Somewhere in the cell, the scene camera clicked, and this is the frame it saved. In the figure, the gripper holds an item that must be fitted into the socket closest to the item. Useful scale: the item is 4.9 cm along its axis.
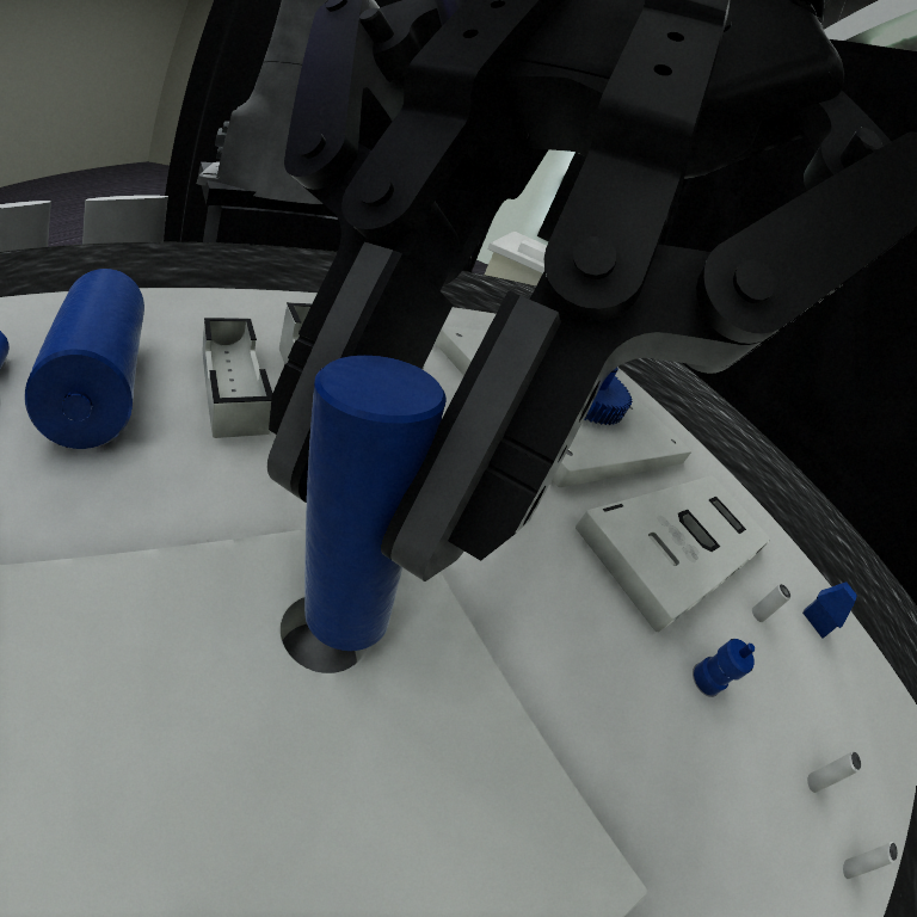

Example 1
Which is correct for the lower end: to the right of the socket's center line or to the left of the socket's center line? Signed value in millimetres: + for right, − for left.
3.2

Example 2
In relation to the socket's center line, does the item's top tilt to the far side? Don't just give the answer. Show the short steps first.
If it were straight, the item would be seen about 31° from end-on
It's seen about 33° from end-on
Its top leans 33 - 31 = 2° to the far side, so its lower end points to the near side
Answer: yes

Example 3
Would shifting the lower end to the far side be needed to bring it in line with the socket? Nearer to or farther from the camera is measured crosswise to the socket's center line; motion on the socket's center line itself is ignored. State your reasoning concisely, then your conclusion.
Lower end at (347, 615), socket at (324, 632)
Gap along the axis ≈ 3.8 mm
Pushed straight in, it lands at (344, 625)
Its miss has a component of 12.4 px to the far side
Scale that way ≈ 4.43 px/mm
Offset = 12.4 / 4.43 = 2.8 mm
Answer: no

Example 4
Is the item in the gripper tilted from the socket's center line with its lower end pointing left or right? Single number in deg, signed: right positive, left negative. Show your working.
Lower end at (347, 615)
30 mm back along its center line: (362, 498)
If it were straight, that would be at (383, 511)
The difference has a component of 23.7 px left
At about 7.1 px/mm, that's 23.7 / 7.1 = 3.3 mm
Its top leans asin(3.3 / 30) = 6° that way, so its lower end points right
Answer: 6
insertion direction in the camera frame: [-0.35, 0.74, 0.58]
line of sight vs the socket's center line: 28 degrees
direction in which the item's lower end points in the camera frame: [-0.24, 0.79, 0.56]
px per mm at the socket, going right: 5.2
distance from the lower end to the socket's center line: 4.2 mm
